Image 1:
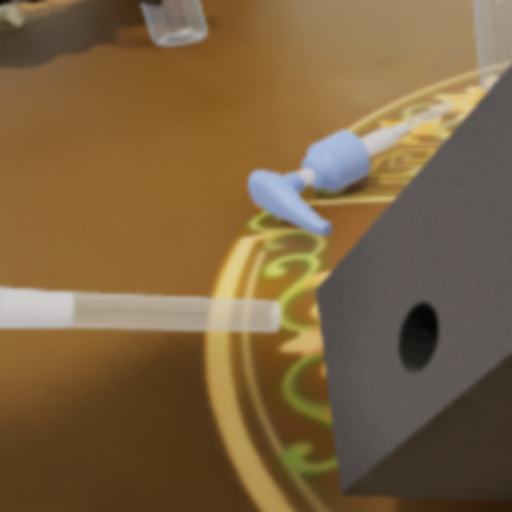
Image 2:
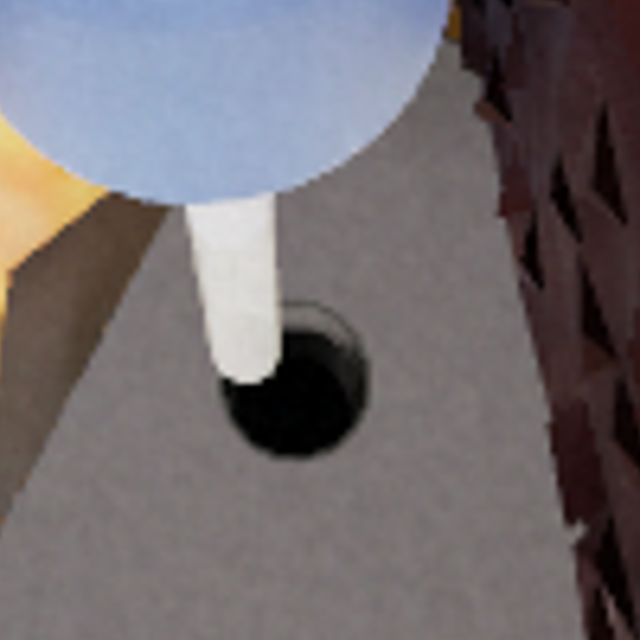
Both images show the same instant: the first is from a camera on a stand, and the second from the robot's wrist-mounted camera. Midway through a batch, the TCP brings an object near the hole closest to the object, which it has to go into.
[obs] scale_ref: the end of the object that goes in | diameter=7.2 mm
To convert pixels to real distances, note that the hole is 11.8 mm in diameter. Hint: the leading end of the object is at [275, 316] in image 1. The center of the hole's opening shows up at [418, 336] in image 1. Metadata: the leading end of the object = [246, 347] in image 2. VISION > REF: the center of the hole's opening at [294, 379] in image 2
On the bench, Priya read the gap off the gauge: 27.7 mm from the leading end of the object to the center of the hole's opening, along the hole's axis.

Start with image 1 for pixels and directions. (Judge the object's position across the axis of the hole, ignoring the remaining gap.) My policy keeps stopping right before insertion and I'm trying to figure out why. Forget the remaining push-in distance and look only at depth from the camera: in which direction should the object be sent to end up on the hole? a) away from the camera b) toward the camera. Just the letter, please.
a
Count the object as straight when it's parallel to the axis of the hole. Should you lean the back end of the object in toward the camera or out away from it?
toward
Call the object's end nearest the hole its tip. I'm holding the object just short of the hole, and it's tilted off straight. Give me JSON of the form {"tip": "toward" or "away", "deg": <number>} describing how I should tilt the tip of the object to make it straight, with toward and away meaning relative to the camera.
{"tip": "away", "deg": 3}
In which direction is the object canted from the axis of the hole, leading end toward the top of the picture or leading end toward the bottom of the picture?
Up
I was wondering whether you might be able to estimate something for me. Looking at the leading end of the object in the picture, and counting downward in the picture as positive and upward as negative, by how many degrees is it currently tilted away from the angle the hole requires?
-8°
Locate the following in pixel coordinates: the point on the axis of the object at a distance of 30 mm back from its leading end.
[45, 309]
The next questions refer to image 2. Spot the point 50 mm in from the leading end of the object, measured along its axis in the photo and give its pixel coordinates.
[211, 39]
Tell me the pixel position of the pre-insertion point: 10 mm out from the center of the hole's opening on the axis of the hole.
[295, 366]
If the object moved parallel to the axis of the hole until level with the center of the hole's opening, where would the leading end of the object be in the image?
[252, 386]
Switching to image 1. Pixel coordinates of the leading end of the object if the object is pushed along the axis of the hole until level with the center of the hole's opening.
[427, 344]
